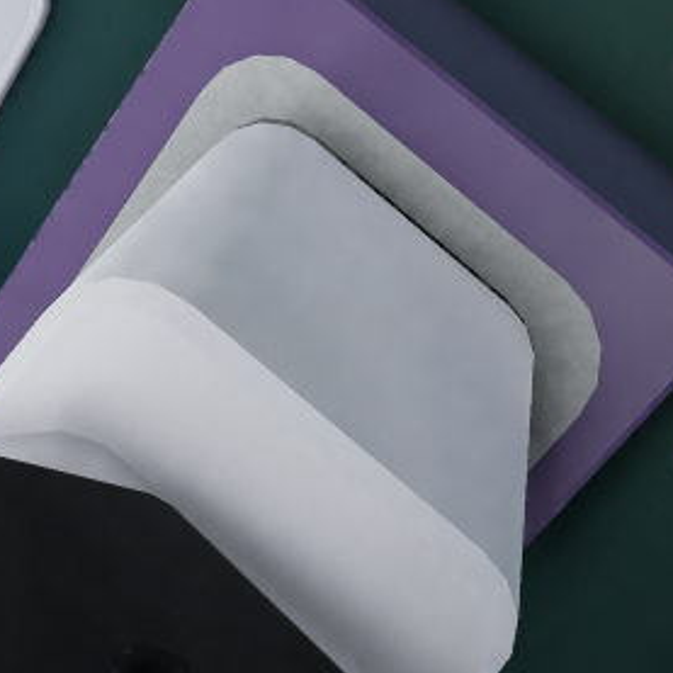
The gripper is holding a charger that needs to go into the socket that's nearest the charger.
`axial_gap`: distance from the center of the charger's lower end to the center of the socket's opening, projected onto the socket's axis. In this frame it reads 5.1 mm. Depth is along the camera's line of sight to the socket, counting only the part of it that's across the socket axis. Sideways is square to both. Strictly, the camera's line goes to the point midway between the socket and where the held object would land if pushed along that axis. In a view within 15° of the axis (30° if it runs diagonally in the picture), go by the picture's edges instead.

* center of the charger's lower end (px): (287, 357)
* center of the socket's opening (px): (291, 362)
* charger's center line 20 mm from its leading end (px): (239, 452)
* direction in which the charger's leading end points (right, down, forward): [0.23, -0.32, 0.92]
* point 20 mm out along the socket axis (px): (190, 408)
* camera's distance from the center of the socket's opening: 13.1 cm
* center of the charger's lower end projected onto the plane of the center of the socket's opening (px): (310, 347)
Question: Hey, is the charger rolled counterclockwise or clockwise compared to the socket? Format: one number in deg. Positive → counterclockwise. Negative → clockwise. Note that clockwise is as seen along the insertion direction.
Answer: -5
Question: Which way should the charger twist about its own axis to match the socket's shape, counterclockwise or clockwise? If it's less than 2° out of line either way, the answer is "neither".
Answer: counterclockwise
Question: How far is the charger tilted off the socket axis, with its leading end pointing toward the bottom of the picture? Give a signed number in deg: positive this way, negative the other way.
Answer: -14
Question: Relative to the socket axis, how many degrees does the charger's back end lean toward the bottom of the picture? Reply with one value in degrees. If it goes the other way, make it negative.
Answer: 14
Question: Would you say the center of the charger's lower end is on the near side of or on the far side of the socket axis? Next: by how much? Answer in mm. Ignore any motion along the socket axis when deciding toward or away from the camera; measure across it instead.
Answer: 2.3 mm to the near side
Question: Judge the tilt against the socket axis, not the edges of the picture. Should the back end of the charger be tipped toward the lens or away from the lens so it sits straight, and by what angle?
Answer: Away from the lens, 7°
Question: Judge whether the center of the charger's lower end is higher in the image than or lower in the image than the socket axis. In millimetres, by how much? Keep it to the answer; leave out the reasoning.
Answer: 0.5 mm higher
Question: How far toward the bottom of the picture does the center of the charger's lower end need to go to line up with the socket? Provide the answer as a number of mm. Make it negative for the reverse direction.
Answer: 0.5
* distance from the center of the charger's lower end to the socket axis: 2.4 mm
